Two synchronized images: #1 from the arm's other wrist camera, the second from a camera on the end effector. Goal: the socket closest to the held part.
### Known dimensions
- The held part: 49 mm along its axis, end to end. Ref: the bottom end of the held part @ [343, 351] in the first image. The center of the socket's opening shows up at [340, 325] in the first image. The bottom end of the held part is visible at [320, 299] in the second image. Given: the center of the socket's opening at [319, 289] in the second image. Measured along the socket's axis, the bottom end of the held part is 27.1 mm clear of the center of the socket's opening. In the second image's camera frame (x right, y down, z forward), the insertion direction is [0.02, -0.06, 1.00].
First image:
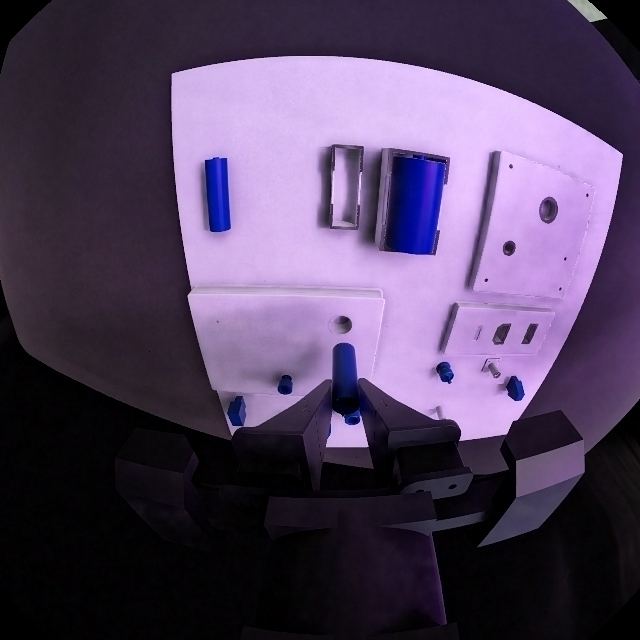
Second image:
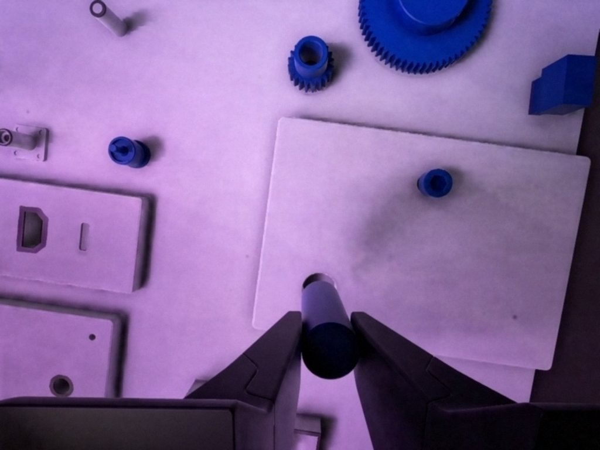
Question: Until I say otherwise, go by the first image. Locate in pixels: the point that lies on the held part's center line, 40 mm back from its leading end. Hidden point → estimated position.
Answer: [345, 394]
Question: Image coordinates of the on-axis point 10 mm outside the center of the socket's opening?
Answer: [341, 333]
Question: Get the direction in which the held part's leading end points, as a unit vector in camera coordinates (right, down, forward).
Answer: [0.03, -0.55, 0.83]
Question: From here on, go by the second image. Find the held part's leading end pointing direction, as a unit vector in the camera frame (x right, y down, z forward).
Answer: [0.00, -0.06, 1.00]
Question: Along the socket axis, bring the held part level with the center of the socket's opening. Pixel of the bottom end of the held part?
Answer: [318, 283]
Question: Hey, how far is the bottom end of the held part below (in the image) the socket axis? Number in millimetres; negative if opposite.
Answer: -3.0
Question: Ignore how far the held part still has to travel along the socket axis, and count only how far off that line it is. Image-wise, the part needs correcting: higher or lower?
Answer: Lower
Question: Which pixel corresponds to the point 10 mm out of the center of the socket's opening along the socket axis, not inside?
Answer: [319, 295]
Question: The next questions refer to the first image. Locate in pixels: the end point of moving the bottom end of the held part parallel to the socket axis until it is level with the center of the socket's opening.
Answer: [341, 328]
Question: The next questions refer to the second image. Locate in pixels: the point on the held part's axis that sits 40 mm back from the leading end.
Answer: [327, 337]
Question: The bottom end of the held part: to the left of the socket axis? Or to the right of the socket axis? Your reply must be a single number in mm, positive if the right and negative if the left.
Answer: -0.5
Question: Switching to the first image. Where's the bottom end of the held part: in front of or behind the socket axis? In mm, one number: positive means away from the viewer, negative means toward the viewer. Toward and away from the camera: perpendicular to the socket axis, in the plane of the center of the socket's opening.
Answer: 3.0
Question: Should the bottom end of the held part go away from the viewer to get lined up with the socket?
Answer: No
